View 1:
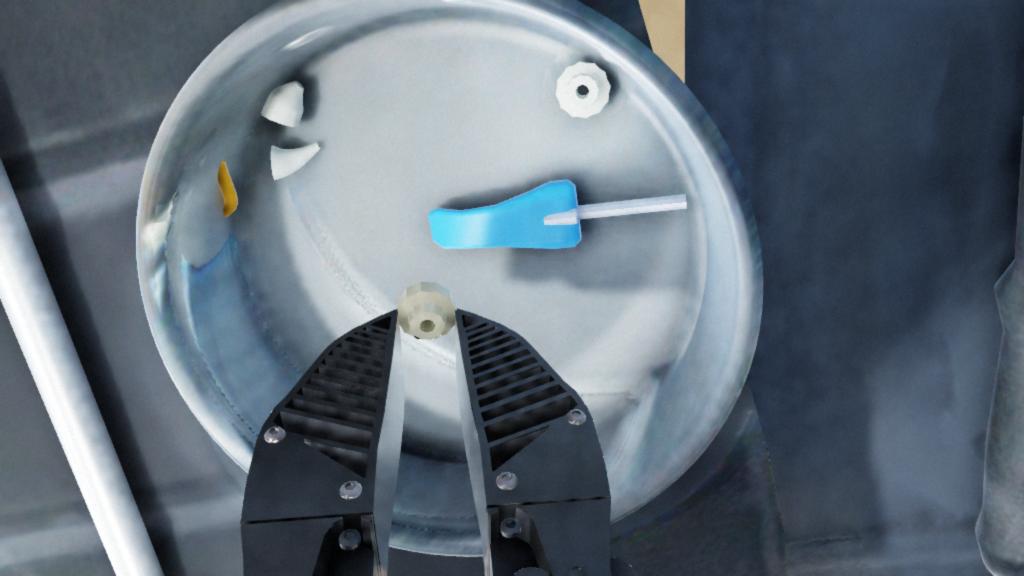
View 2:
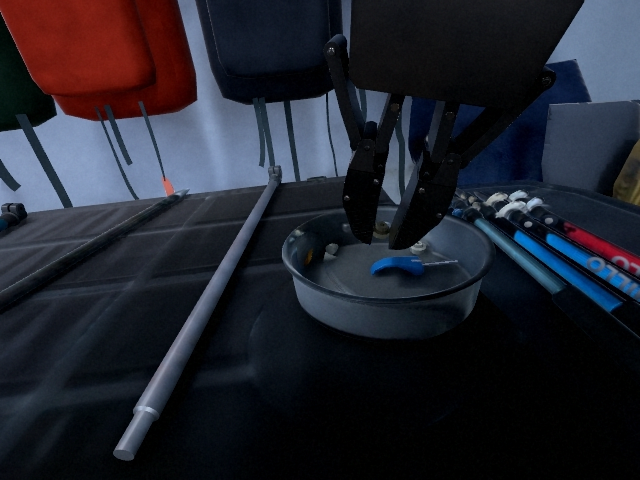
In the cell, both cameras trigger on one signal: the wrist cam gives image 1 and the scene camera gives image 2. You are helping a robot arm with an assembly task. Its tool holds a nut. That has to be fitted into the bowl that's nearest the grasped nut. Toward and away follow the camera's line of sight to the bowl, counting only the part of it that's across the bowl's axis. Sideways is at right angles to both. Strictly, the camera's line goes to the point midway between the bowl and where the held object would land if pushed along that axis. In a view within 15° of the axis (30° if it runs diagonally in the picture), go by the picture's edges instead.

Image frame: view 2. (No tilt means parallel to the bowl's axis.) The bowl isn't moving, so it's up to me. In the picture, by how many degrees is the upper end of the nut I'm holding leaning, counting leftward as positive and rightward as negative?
-12.3°
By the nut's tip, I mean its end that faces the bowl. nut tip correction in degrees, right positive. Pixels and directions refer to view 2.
12.3
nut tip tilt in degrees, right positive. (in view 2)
-12.3
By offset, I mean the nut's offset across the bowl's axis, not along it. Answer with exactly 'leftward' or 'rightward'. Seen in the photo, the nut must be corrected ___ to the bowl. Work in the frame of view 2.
rightward
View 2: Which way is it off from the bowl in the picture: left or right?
Left
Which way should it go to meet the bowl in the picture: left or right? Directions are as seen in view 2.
Right
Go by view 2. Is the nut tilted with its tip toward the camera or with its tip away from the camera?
It's tilted 15.1° with its tip away from the camera.
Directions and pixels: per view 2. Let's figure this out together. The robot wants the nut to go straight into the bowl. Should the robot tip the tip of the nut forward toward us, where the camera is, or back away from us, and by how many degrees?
Forward toward us, 15.1 degrees.
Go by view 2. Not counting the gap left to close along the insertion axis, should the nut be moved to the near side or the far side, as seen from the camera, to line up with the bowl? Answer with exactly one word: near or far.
near
